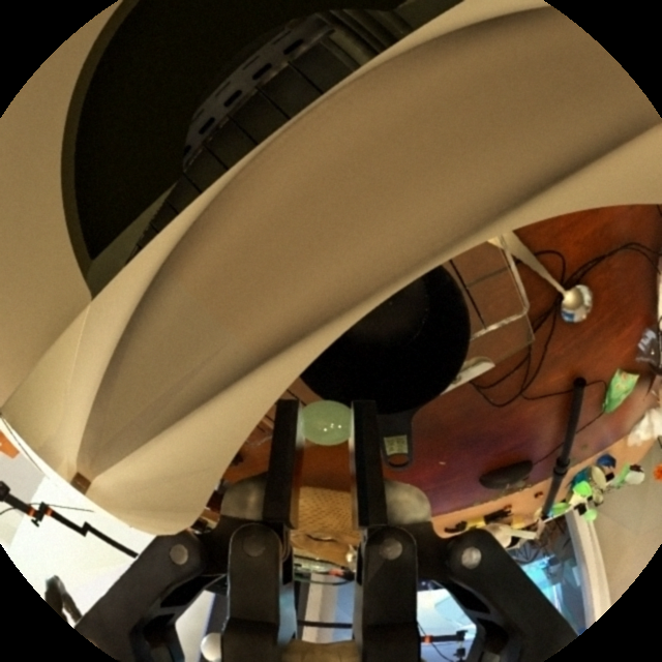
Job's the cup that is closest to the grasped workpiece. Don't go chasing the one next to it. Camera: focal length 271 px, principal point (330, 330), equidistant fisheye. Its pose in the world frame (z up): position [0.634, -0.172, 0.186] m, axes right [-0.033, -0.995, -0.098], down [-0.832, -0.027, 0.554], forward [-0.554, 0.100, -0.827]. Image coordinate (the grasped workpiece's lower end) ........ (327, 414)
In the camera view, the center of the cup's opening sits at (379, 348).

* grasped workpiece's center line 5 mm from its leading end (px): (326, 426)
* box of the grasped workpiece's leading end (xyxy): [300, 397, 353, 430]
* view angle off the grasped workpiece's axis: 50 degrees
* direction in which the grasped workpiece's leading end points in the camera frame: [0.01, -0.54, 0.84]
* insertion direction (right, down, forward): [0.10, -0.55, 0.83]
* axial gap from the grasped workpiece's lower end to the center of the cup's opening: 37.2 mm
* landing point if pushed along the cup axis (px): (336, 347)
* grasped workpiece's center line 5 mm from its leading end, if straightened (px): (325, 426)

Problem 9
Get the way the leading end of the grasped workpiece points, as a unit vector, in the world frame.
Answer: [-0.02, 0.09, -1.00]

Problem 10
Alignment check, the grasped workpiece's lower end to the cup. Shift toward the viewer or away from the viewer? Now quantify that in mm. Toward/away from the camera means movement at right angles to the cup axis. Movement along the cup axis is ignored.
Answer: 0.1 mm toward

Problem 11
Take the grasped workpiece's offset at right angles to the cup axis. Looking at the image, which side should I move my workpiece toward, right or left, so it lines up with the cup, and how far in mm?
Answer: Right, 18.5 mm

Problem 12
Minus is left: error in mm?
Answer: -18.5 mm

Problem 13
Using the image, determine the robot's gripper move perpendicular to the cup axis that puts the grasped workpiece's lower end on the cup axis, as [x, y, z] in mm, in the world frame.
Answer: [0.1, -18.5, 0.0]

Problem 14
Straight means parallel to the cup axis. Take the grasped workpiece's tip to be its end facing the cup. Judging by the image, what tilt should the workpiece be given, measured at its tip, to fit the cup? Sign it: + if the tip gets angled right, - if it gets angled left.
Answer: 5°

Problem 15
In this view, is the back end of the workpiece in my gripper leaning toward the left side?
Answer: No
